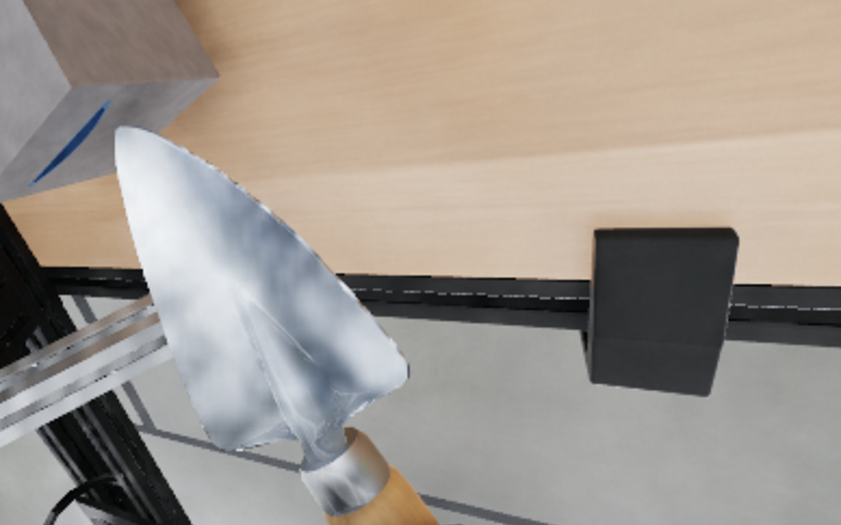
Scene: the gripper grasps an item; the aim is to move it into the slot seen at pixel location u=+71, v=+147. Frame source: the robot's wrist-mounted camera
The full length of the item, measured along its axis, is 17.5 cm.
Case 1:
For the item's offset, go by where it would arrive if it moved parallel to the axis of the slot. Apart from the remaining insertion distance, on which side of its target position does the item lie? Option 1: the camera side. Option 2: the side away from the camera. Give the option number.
1

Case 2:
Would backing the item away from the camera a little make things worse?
No

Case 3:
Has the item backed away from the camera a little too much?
No

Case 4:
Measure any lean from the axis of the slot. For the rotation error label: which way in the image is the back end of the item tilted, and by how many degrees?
Right, 5°

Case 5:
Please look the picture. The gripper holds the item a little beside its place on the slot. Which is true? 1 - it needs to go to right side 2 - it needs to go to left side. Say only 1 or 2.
2

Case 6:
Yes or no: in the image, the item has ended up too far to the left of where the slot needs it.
No

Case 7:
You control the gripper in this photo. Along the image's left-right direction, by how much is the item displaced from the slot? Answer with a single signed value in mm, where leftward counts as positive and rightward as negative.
-11.4 mm

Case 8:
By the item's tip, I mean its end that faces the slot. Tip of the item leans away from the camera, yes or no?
Yes

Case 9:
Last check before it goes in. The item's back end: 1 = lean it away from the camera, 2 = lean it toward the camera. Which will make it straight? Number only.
1
